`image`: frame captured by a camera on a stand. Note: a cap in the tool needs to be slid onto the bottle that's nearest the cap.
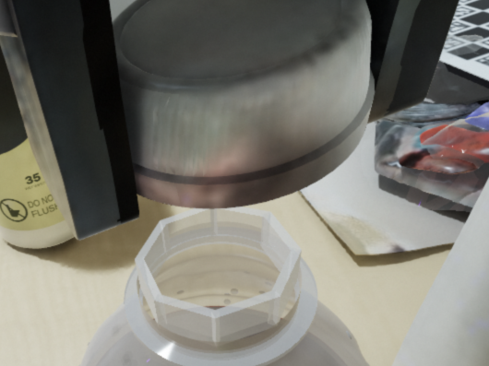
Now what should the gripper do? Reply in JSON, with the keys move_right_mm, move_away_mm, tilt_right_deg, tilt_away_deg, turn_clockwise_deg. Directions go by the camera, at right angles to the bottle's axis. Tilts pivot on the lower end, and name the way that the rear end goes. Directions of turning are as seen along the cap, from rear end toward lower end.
{"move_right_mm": -1.3, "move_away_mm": 2.0, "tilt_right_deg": 0, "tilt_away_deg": 2, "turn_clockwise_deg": 0}
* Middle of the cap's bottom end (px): [223, 118]
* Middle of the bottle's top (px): [214, 254]
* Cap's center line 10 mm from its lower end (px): [223, 31]
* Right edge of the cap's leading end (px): [369, 101]
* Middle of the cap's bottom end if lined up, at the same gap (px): [211, 110]
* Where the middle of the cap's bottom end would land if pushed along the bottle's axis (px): [223, 263]
